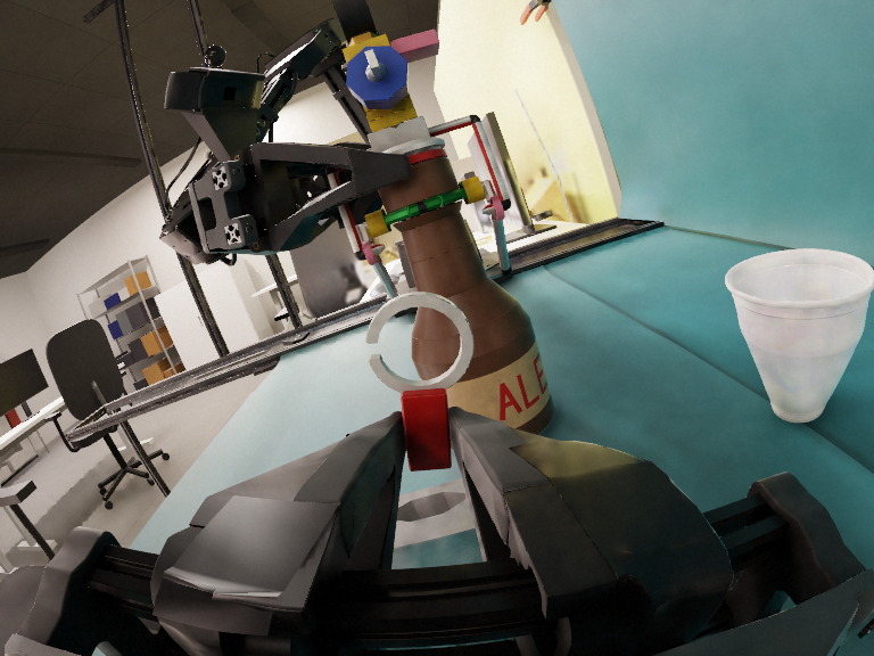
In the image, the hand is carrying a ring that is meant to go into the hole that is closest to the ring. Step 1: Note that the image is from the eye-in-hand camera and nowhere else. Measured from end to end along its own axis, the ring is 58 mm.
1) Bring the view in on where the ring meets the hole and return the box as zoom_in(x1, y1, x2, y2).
zoom_in(200, 260, 590, 650)
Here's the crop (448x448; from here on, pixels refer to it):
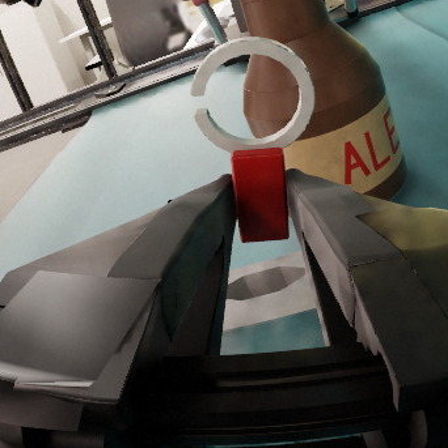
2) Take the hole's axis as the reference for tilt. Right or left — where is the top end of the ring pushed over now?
It is pushed over to the right.
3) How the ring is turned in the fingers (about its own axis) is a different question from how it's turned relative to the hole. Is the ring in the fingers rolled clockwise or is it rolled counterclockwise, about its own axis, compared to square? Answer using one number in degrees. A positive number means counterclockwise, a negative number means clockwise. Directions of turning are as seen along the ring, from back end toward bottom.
0
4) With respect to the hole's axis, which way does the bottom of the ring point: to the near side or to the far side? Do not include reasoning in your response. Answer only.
Far side
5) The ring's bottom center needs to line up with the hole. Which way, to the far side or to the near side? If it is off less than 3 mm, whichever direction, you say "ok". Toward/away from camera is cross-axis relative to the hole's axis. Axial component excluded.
ok
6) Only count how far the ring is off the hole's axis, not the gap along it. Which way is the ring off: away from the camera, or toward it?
toward
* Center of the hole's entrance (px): x=260, y=283
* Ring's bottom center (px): x=264, y=232
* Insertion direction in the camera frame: [0.33, 0.90, 0.27]
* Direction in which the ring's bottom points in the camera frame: [0.07, 0.95, 0.31]
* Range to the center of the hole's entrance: 15.5 cm
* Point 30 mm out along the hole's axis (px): x=225, y=208
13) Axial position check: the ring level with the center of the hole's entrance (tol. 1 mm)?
No
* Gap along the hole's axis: 18.6 mm
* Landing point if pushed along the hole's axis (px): x=284, y=277
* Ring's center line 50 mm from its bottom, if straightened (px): x=199, y=77
